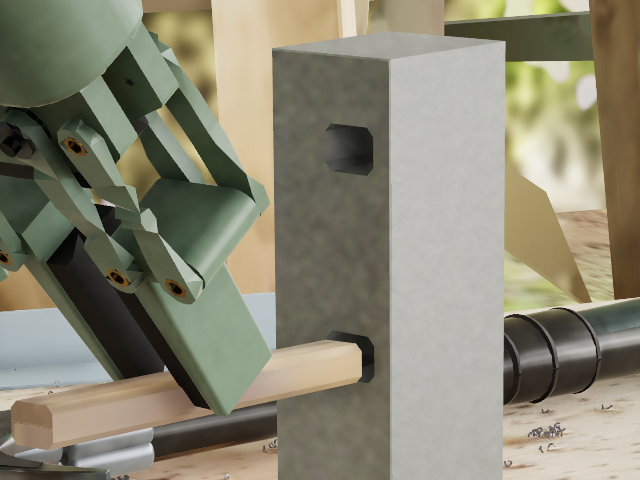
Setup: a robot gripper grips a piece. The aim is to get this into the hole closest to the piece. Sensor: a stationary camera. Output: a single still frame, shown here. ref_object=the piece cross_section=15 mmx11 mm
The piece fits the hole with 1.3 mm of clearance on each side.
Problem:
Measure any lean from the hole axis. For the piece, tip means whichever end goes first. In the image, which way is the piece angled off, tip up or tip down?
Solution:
Tip down

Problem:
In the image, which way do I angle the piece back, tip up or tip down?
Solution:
Tip up

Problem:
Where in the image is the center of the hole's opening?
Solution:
(350, 356)

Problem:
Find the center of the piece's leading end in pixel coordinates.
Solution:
(341, 361)

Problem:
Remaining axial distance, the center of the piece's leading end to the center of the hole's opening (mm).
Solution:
6 mm

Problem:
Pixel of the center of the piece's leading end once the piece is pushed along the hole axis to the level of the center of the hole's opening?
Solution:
(355, 356)

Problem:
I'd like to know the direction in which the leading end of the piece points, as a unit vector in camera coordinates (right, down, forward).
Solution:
[0.66, -0.10, 0.75]

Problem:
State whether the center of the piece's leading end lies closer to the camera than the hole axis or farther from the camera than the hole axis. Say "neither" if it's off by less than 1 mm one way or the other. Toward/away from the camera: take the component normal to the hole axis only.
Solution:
closer

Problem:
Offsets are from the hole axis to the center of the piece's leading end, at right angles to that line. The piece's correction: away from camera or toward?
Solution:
Away from the camera.

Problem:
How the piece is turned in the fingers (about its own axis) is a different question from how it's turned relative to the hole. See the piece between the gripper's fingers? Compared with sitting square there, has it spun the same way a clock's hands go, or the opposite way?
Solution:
It has spun the opposite way to a clock's hands, by 2.9°.

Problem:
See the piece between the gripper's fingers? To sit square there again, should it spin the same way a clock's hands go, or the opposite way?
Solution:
It should spin the same way as a clock's hands, by 2.9°.

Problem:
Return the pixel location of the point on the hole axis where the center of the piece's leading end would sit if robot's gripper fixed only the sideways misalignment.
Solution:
(335, 361)

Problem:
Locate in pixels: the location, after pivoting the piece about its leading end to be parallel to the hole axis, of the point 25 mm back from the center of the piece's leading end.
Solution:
(281, 379)

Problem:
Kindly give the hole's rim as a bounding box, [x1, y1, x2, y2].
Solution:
[326, 328, 374, 384]

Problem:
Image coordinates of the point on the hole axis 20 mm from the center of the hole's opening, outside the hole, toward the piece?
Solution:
(303, 370)

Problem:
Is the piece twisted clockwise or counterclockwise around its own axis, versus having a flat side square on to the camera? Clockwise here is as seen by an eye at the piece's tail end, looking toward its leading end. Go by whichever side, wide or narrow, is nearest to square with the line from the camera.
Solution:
clockwise
